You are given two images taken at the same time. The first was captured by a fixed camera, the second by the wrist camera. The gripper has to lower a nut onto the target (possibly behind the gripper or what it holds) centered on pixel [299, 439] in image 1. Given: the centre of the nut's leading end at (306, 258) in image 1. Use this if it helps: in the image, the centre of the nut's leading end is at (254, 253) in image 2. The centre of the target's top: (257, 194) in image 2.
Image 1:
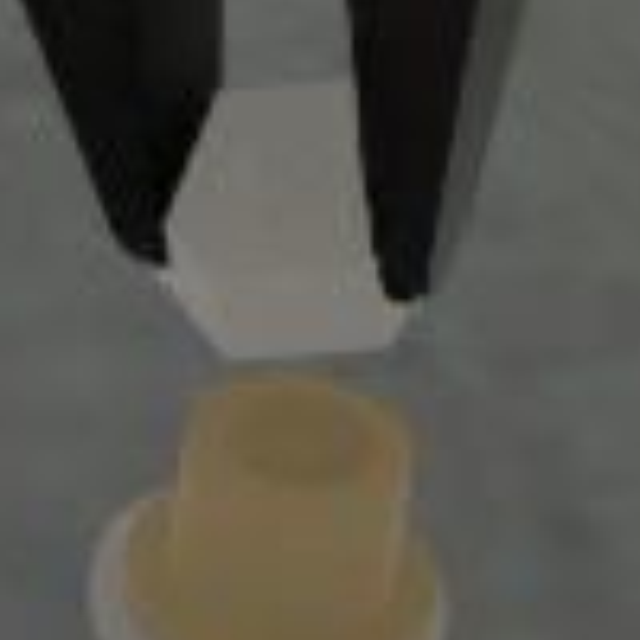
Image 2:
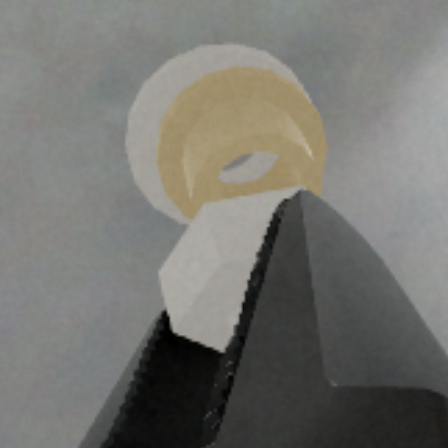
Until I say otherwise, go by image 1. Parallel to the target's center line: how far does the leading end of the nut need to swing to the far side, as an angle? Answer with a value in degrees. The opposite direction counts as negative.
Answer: -14
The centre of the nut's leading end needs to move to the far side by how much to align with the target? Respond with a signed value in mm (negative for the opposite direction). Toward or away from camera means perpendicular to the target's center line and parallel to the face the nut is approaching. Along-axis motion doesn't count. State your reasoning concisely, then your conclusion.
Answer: Image 1: leading end at (306, 258), target at (299, 439)
Image 2: leading end at (254, 253), target at (257, 194)
Let g be the gap along the axis, d the offset away from image 1's camera, and s the offset to the right in image 1
s ≈ -0.9 mm
In image 1 it looks 7.7 mm out along the axis: 0.81 g + 0.58 d = 7.7
In image 2 it looks 3.6 mm out along the axis: 0.47 g - 0.67 d - 0.58 s = 3.6
Solving: g = 8.5 mm, d = 1.4 mm
=> -1.4
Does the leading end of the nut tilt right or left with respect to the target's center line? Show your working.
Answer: Leading end at (306, 258)
10 mm back along its center line: (273, 88)
If it were straight, that would be at (335, 56)
The difference has a component of 56.7 px left
At about 24.82 px/mm, that's 56.7 / 24.82 = 2.3 mm
Its rear end leans asin(2.3 / 10) = 13° that way, so its leading end points right
=> right
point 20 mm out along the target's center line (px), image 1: (359, 43)
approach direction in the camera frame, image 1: [-0.01, 0.84, 0.54]
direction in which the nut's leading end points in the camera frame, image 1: [0.27, 0.71, 0.65]
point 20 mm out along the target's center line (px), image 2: (314, 351)
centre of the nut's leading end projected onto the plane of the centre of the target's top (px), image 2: (235, 196)
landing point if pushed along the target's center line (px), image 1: (282, 418)
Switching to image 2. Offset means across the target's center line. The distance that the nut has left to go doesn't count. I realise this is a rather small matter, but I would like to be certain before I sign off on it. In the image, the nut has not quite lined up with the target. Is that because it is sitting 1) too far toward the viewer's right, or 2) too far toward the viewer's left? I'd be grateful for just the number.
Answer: 2
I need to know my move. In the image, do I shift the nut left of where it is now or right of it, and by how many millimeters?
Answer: Right of it, 1.6 mm
